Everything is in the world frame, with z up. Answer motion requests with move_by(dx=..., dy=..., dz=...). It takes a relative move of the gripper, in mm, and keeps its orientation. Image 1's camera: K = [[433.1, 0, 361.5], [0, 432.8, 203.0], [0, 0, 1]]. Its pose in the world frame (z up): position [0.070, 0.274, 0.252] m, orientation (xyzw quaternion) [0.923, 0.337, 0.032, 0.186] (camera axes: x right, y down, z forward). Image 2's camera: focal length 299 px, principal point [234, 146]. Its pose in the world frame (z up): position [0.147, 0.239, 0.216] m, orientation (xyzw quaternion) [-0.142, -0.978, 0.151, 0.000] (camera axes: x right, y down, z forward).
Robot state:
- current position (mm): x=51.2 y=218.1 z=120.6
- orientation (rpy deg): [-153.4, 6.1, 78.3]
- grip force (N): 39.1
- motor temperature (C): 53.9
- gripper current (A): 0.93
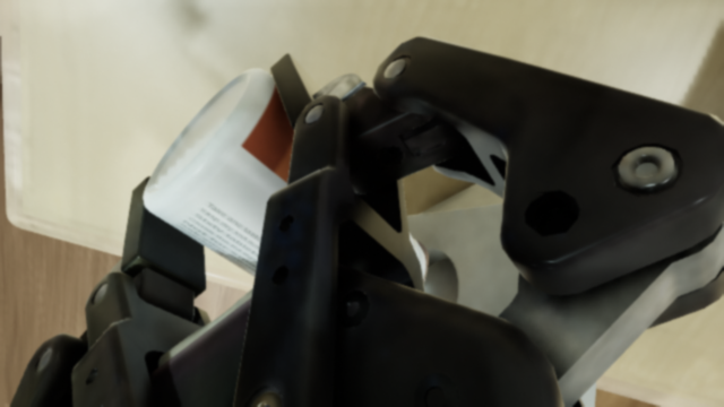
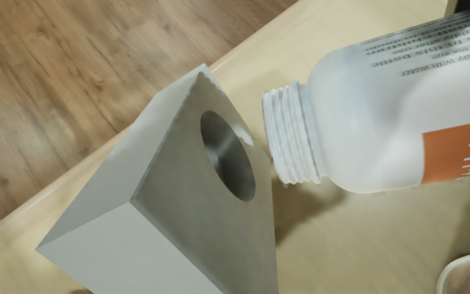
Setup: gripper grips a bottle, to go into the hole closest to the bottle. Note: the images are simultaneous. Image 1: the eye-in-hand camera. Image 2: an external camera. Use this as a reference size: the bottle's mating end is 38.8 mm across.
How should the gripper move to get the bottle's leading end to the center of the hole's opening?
move_by(dx=18.1, dy=-1.6, dz=-9.8)
